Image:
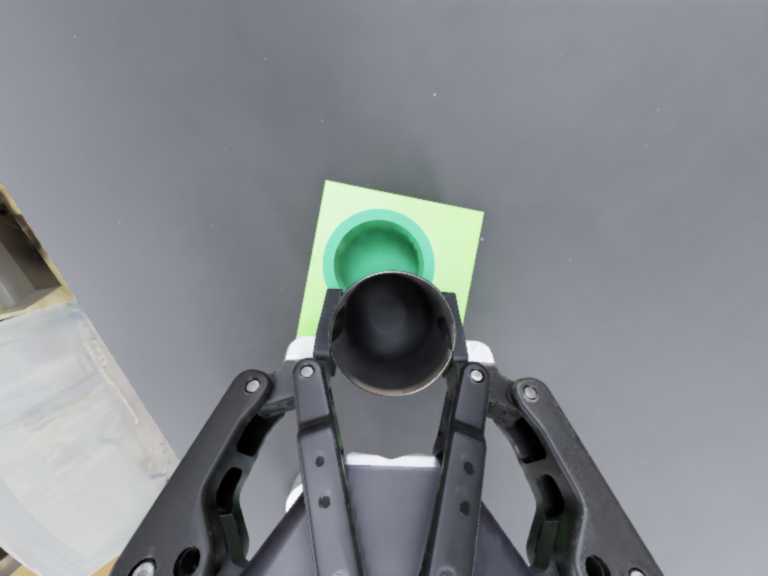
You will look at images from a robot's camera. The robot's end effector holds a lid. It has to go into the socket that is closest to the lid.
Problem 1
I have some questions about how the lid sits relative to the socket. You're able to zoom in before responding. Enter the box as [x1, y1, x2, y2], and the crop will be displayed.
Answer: [230, 130, 560, 460]
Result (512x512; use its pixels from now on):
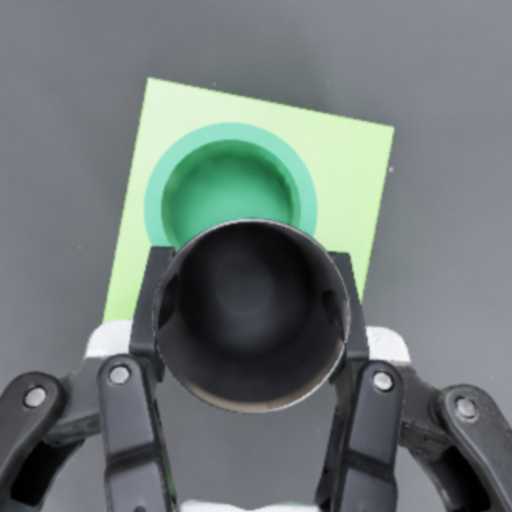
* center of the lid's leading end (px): (244, 284)
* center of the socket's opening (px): (231, 209)
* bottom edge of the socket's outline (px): (231, 279)
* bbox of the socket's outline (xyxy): [161, 139, 300, 279]
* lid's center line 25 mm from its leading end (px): (247, 296)
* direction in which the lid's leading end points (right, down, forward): [-0.03, -0.07, 1.00]
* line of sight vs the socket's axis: 4°
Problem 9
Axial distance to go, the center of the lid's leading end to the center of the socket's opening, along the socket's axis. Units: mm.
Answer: Unclear when looking along the axis: probably 0 to 14 mm. A look from the side would settle it.
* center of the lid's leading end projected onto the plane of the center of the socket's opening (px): (243, 283)
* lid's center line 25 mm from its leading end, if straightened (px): (248, 292)
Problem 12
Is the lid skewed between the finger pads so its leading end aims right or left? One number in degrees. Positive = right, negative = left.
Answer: -1
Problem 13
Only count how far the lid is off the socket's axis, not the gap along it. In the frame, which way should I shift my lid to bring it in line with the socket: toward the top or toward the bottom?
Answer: top
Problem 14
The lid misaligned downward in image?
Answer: Yes
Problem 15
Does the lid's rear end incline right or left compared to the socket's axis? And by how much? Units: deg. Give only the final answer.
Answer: 1° left
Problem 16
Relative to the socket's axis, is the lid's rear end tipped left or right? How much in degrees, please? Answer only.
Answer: 1° left
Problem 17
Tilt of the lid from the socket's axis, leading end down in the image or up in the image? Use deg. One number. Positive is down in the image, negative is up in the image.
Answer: -3
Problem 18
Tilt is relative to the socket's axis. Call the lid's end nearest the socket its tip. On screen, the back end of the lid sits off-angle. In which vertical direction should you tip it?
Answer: Up
